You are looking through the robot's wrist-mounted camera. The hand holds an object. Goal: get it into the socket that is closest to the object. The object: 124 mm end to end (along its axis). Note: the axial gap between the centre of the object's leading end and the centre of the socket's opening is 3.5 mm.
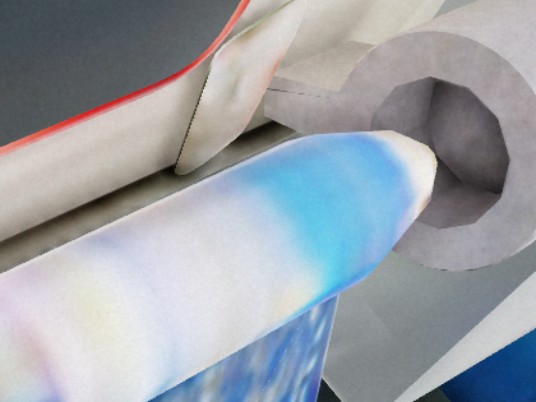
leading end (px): (421, 160)
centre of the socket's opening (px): (434, 154)
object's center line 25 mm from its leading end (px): (313, 216)
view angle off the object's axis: 43.8°
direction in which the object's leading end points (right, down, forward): [0.80, -0.40, 0.44]
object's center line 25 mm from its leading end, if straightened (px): (329, 210)
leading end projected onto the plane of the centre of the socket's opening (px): (433, 154)
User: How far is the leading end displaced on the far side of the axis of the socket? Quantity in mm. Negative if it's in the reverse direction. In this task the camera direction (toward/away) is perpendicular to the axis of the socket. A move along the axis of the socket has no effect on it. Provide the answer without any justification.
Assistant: 0.2
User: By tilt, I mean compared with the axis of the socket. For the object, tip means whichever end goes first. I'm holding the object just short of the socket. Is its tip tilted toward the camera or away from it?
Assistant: Toward the camera.
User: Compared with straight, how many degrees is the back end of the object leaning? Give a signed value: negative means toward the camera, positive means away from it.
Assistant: +7.9°
